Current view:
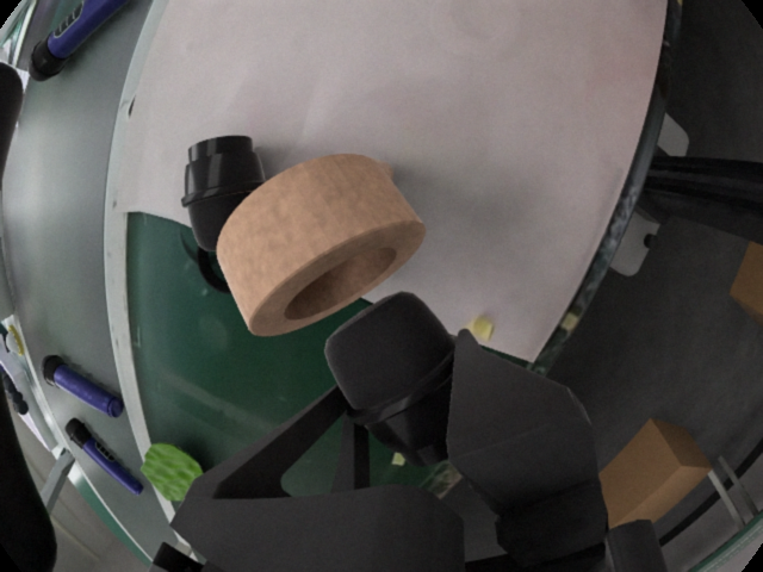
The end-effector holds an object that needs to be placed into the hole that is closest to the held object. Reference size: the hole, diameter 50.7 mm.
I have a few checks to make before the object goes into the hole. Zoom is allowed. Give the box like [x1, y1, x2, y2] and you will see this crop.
[190, 120, 570, 500]
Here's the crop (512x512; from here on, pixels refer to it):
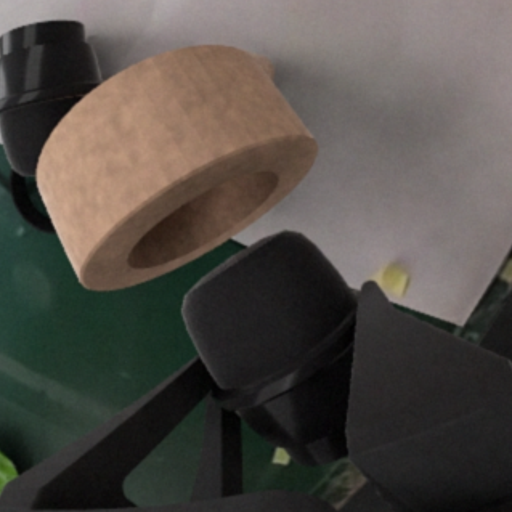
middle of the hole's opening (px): [205, 223]
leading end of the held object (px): [231, 256]
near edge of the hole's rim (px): [190, 200]
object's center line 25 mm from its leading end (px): [280, 331]
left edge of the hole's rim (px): [131, 268]
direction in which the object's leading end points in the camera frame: [-0.55, -0.83, 0.04]
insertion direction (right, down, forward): [-0.52, -0.83, 0.19]
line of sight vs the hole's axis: 75°

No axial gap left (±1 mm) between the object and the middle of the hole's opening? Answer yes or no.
no
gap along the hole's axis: 0.0132 m
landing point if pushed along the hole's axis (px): [207, 217]
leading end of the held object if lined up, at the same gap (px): [228, 261]

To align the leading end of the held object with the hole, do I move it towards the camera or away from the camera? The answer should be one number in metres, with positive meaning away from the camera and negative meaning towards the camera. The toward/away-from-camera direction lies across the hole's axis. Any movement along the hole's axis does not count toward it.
0.0049

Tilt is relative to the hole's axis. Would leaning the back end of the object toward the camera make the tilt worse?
No

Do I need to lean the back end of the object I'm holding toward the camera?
Yes.

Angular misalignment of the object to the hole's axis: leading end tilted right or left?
left

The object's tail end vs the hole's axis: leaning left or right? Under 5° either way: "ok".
ok
